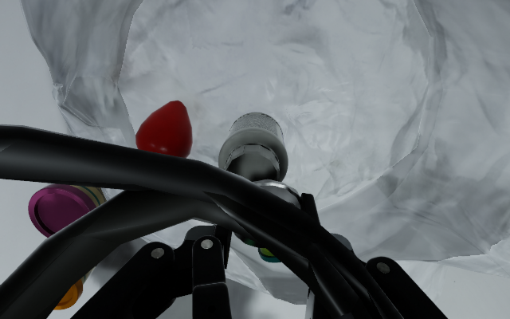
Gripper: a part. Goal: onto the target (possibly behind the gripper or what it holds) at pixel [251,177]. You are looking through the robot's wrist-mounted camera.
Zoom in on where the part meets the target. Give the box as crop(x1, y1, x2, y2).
crop(190, 130, 340, 280)
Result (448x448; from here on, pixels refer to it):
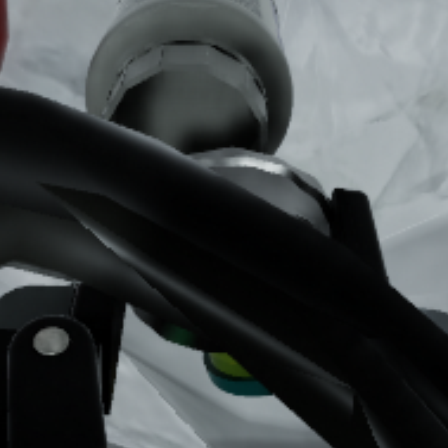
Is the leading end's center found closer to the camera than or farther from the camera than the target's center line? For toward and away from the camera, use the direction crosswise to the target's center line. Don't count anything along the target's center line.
farther
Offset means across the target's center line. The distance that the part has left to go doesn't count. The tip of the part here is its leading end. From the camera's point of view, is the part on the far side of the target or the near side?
The far side
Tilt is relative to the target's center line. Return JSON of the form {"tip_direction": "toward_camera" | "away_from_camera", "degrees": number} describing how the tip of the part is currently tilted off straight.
{"tip_direction": "toward_camera", "degrees": 16}
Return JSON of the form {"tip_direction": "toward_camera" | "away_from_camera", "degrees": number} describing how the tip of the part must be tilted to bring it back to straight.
{"tip_direction": "away_from_camera", "degrees": 16}
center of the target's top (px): [183, 142]
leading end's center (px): [230, 227]
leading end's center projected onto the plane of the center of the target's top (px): [230, 199]
